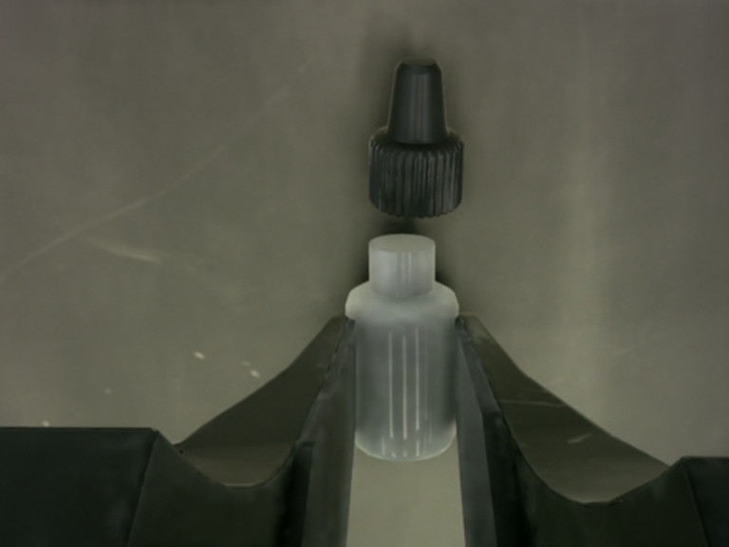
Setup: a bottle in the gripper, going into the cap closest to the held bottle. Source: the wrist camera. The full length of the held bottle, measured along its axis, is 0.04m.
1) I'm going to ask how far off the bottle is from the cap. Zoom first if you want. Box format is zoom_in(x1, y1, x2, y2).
zoom_in(240, 130, 620, 510)
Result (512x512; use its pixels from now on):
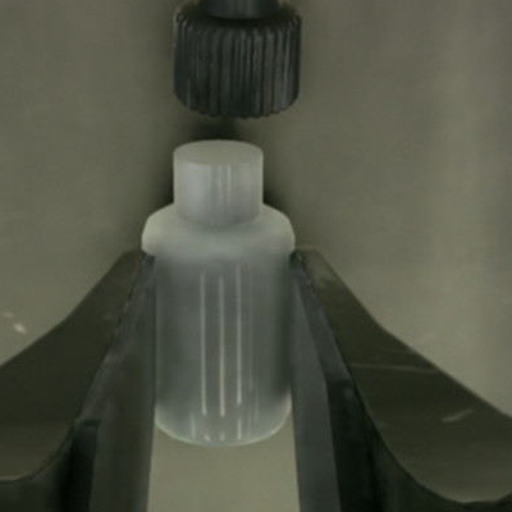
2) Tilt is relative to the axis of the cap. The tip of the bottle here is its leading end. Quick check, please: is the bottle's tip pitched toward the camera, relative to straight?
No
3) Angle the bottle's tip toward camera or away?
toward
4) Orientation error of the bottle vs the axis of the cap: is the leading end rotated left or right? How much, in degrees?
left, 1.4°
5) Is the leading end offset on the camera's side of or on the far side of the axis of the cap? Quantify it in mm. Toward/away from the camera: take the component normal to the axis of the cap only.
far side, 2.9 mm
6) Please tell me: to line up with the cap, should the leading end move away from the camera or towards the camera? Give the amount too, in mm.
towards, 2.9 mm
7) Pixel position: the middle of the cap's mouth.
(235, 94)
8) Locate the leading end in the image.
(218, 152)
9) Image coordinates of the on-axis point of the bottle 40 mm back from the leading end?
(217, 415)
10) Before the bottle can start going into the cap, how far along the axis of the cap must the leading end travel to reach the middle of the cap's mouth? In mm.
10.0 mm
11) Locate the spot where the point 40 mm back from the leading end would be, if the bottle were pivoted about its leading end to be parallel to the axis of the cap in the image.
(212, 382)
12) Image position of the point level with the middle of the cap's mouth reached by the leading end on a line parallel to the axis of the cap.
(219, 84)
